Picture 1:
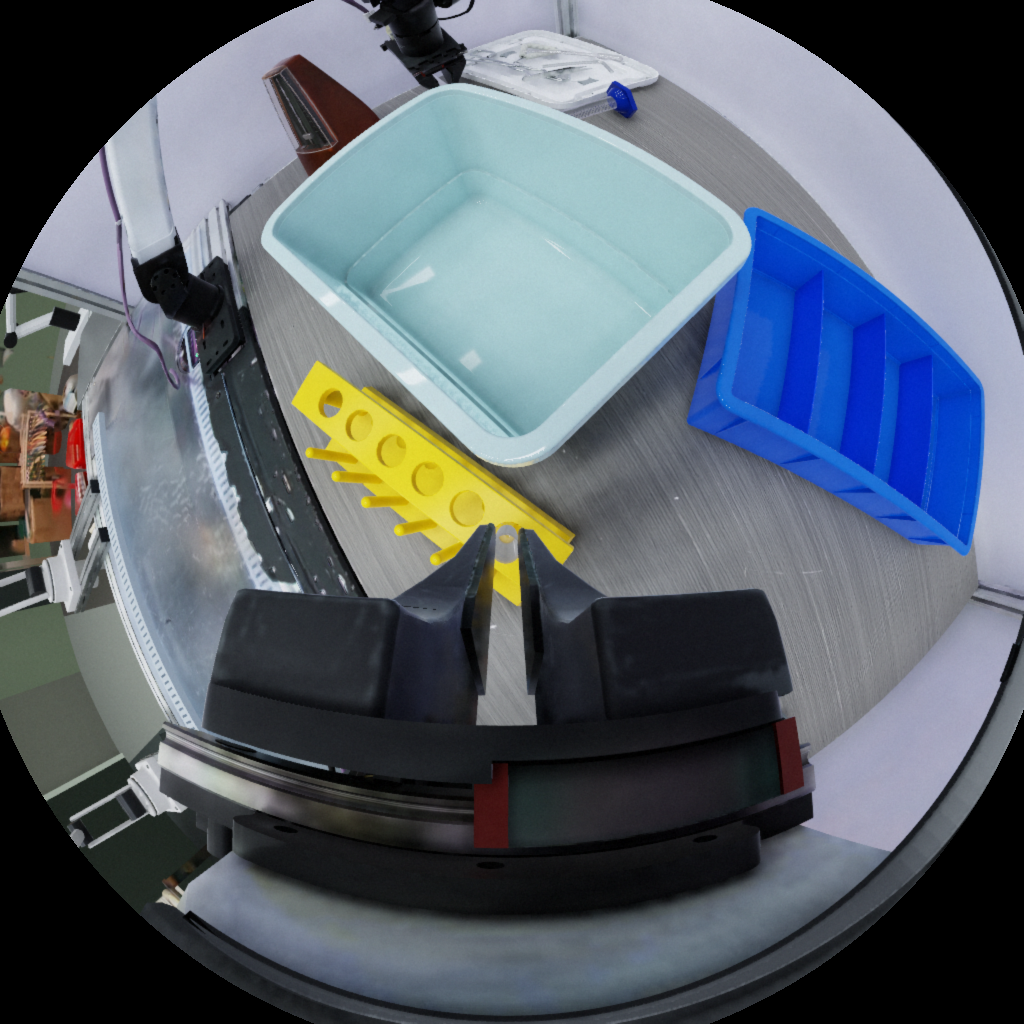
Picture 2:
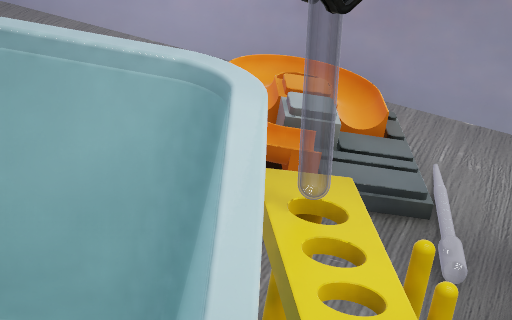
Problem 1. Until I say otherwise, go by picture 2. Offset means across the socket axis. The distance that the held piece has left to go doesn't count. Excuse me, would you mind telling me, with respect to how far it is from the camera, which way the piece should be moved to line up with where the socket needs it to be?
Farther from the camera
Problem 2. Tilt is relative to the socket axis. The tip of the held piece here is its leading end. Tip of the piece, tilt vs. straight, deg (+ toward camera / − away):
4.1°
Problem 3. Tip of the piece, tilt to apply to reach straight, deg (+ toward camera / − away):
-4.1°
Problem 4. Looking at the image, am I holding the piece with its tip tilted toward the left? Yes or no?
No
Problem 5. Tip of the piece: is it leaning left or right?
Right.
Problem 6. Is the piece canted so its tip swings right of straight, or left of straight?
Right
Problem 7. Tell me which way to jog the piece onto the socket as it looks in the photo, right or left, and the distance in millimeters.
Right, 2.6 millimeters
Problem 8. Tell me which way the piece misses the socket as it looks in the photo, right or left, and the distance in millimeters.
Left, 2.6 millimeters
